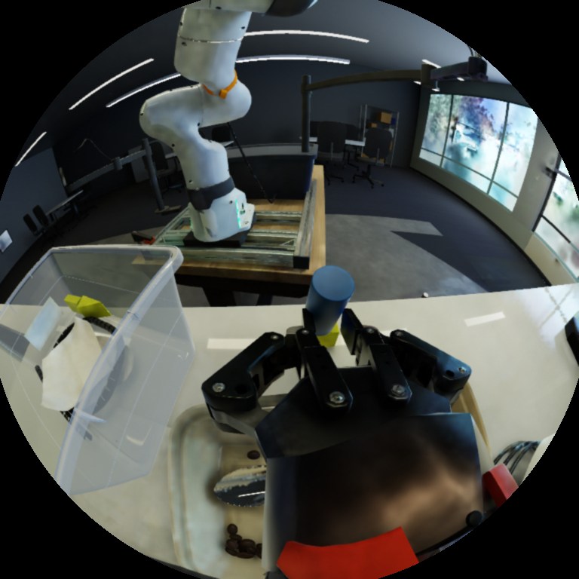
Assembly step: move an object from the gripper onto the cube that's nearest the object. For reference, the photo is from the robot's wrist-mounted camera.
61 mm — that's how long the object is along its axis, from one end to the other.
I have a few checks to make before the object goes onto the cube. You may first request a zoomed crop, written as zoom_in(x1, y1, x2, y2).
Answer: zoom_in(250, 250, 370, 370)
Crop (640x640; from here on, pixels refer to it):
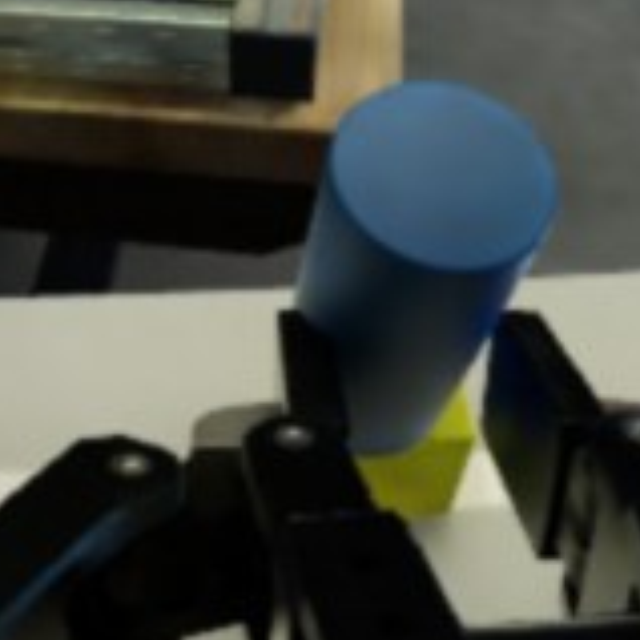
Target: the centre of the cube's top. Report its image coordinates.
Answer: x=384, y=381
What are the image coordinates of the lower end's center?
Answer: x=364, y=377
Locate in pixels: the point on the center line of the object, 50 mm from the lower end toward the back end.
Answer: x=432, y=218
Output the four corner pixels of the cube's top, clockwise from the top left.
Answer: x=294, y=326, x=442, y=312, x=479, y=438, x=319, y=456
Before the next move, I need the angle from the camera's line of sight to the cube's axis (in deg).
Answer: 36.2 degrees
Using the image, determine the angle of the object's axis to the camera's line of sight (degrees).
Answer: 27.4 degrees
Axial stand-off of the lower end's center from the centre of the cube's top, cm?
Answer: 0.6 cm
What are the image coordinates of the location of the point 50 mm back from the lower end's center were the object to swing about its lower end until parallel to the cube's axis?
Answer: x=398, y=165
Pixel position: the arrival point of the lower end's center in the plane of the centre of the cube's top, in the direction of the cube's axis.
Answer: x=361, y=397
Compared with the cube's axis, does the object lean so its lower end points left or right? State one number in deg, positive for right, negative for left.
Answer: -6.5
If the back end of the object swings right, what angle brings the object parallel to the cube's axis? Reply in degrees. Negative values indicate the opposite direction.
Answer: -6.5
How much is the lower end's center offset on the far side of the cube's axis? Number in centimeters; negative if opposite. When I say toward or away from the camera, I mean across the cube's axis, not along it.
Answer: -0.4
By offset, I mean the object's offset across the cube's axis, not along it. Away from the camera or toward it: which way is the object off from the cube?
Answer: toward
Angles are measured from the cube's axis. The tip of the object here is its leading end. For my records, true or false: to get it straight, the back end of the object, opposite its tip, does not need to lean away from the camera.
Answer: False
